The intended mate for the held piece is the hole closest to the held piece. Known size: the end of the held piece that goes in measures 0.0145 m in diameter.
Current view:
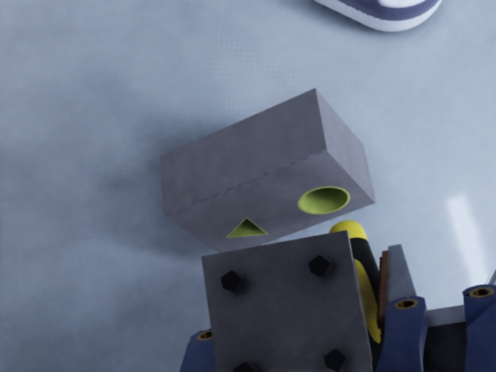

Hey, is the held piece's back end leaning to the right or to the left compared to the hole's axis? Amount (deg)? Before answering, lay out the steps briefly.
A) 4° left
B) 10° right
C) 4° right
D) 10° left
Leading end at [343, 225]
30 mm back along its center line: [364, 299]
If it were straight, that would be at [358, 301]
The difference has a component of 6.3 px to the right
At about 2.96 px/mm, that's 6.3 / 2.96 = 2.1 mm
Its back end leans asin(2.1 / 30) = 4° that way, so its leading end points to the left
Answer: C
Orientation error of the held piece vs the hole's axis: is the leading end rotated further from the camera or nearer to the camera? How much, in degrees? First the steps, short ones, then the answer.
Leading end at [343, 225]
30 mm back along its center line: [364, 299]
If it were straight, that would be at [358, 301]
The difference has a component of 0.6 px nearer to the camera
At about 1.16 px/mm, that's 0.6 / 1.16 = 0.5 mm
Its back end leans asin(0.5 / 30) = 1° that way, so its leading end points further from the camera
Answer: 1° further
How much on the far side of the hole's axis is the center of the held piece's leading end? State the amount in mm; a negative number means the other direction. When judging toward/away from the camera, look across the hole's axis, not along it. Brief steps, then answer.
Leading end at [343, 225], hole at [323, 200]
Gap along the axis ≈ 9.1 mm
Pushed straight in, it lands at [339, 204]
Its miss has a component of 6.4 px further from the camera
Scale that way ≈ 1.38 px/mm
Offset = 6.4 / 1.38 = 4.6 mm
Answer: +4.6
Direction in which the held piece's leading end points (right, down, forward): [-0.16, -0.81, 0.56]
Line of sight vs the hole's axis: 59°
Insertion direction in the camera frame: [-0.10, -0.84, 0.54]
